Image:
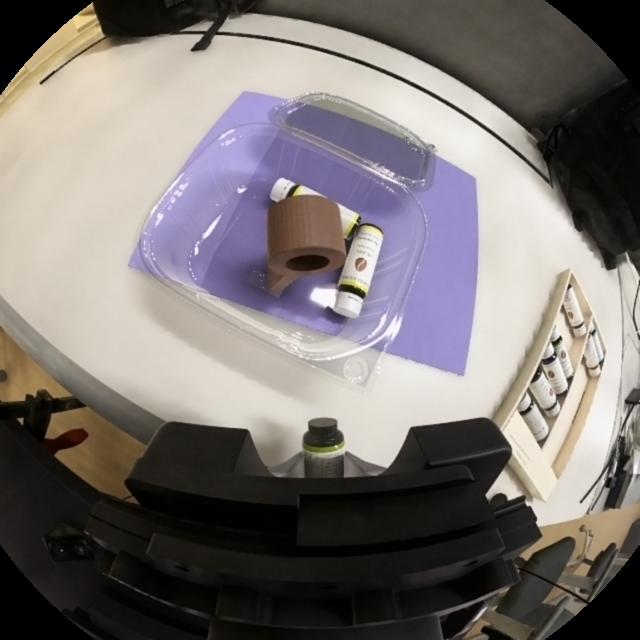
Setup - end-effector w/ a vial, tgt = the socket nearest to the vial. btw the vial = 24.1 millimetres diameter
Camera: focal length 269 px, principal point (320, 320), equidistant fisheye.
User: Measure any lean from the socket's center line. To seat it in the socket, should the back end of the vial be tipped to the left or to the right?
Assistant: right

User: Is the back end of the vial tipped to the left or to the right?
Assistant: left

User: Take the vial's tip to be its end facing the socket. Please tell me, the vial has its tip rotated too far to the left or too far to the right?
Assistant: Too far to the right.

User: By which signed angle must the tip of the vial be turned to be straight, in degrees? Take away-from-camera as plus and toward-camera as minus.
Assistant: +6°
